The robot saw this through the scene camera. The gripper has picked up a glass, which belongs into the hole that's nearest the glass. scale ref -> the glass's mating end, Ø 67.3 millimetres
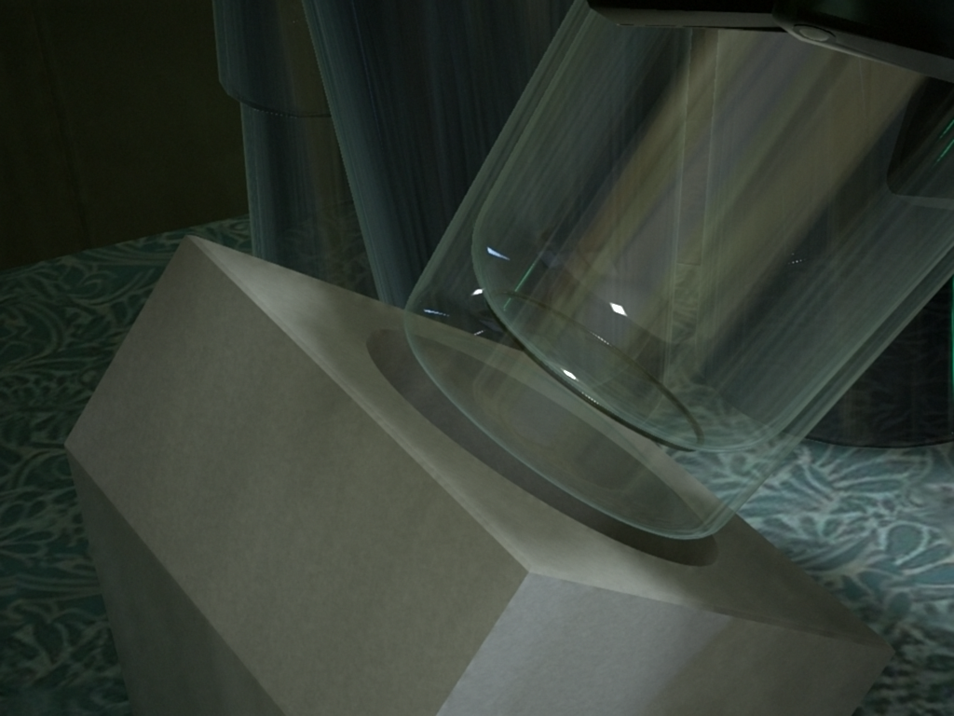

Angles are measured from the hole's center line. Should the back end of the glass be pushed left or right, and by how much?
Left, 2.8°
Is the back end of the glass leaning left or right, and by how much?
Right, 2.8°
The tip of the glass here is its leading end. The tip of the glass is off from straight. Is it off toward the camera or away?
away
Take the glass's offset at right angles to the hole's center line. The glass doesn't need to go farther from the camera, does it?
No, it doesn't.
